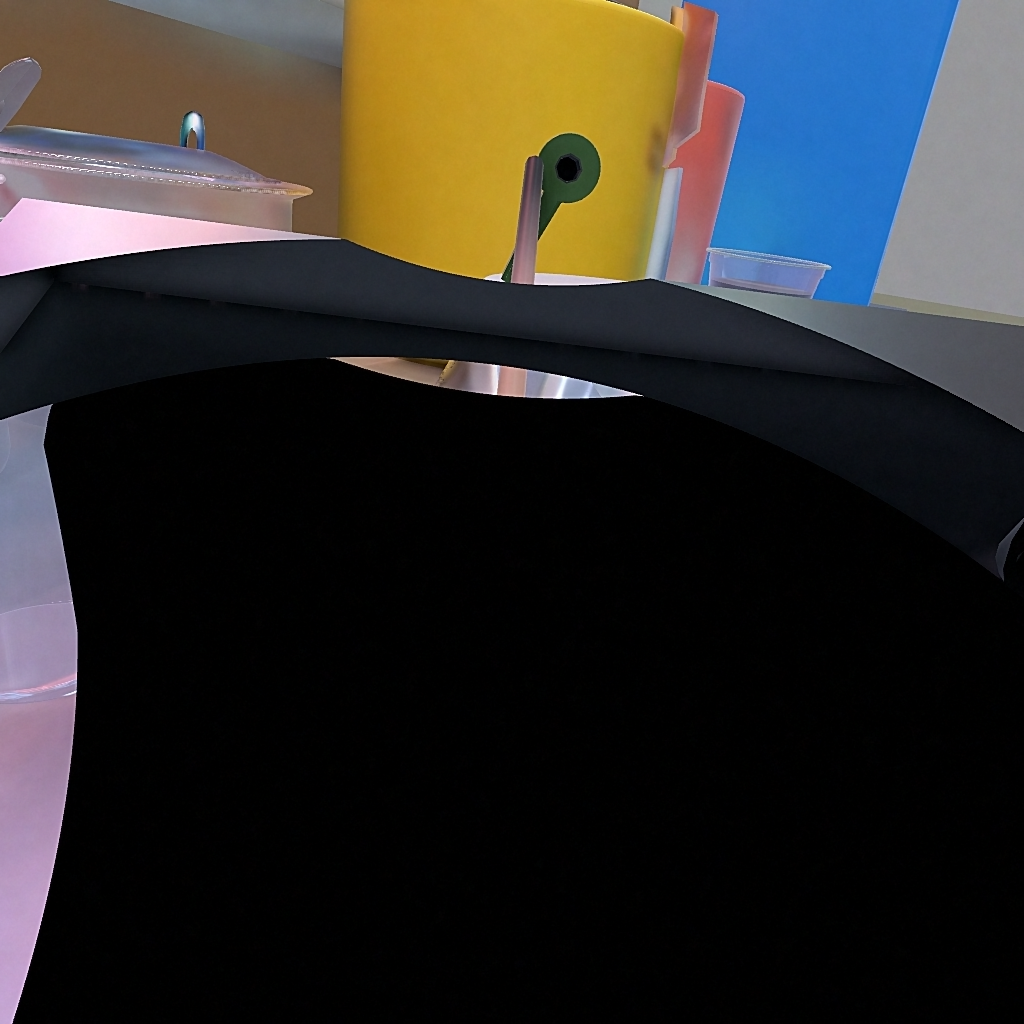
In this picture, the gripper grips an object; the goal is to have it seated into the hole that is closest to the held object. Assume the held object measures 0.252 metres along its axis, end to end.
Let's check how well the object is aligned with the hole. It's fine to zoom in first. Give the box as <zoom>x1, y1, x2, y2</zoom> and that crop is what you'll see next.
<zoom>430, 90, 580, 240</zoom>
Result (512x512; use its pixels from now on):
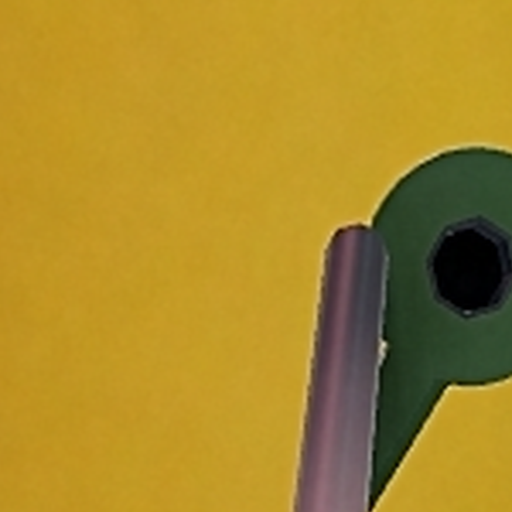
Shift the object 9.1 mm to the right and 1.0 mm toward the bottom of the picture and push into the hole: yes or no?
No. Swing the object's rear end 3 degrees to the right and 31 degrees toward the top of the picture, pivoting on its leading end. Then make that move, and slide it straight in.
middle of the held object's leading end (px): (356, 252)
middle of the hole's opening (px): (473, 267)
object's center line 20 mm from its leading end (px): (341, 401)
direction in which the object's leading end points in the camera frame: [0.07, -0.80, 0.60]
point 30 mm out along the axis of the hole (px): (493, 260)
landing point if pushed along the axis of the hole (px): (356, 253)
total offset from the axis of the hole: 9.2 mm
